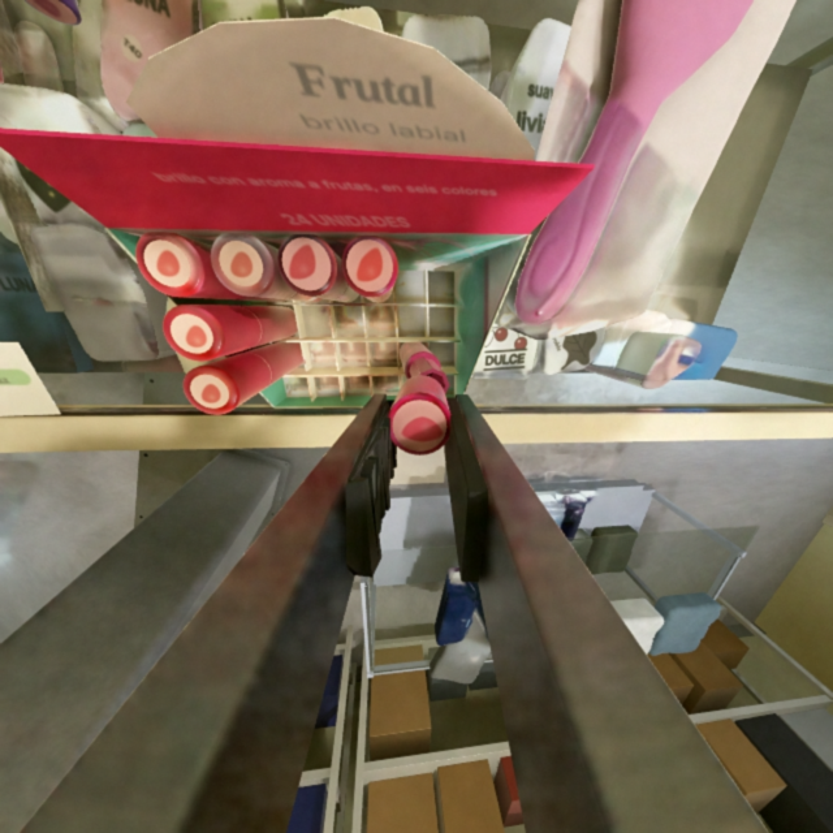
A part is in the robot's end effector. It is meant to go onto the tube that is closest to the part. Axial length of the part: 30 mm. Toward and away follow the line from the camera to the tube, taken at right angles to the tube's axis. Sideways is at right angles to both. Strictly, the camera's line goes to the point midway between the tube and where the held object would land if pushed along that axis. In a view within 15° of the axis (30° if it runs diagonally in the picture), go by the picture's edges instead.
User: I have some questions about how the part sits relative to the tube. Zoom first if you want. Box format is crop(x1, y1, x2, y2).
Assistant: crop(350, 330, 490, 470)
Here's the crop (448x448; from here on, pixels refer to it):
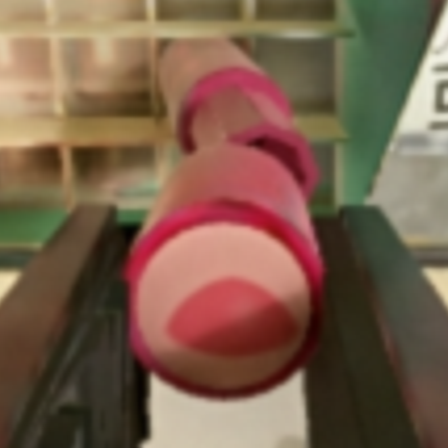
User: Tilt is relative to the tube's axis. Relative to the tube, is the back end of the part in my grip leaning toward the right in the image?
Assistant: No
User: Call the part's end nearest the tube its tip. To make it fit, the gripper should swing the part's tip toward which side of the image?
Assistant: Left
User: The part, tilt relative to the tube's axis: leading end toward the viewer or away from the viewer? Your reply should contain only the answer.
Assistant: Away
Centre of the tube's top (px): (264, 177)
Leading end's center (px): (229, 219)
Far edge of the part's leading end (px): (261, 284)
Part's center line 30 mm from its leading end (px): (223, 307)
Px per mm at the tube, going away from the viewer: 8.3
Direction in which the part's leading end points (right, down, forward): [0.03, -0.29, 0.96]
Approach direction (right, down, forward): [-0.10, -0.36, 0.93]
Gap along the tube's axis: 0.0043 m
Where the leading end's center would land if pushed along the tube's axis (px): (225, 208)
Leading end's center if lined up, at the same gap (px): (271, 187)
